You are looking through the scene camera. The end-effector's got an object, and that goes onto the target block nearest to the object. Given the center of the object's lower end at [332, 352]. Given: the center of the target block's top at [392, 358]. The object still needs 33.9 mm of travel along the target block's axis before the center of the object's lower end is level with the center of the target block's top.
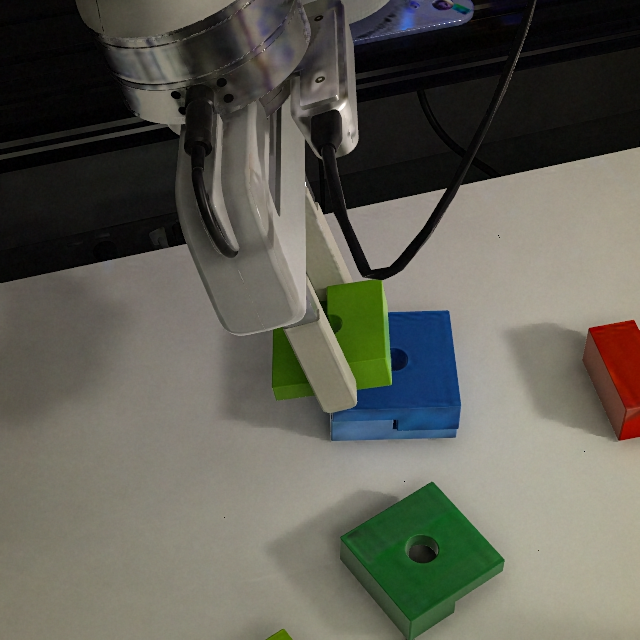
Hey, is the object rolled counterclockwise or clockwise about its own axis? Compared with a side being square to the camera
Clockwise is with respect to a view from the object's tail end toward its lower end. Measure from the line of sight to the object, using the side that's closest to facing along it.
Clockwise

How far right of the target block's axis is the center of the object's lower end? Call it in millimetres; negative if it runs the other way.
-32.0

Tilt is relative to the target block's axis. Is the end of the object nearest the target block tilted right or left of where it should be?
right

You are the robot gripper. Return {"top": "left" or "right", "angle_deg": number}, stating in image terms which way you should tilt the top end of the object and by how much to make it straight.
{"top": "right", "angle_deg": 11}

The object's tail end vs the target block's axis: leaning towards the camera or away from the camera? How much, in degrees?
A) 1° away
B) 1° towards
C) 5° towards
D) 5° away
D

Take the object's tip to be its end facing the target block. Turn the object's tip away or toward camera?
away

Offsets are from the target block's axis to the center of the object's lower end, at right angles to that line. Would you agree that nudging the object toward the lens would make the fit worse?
Yes

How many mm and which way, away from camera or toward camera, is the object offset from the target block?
24.4 mm toward the camera.
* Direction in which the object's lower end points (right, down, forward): [0.19, 0.71, 0.68]
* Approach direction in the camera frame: [0.00, 0.66, 0.76]
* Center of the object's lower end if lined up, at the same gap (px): [394, 318]
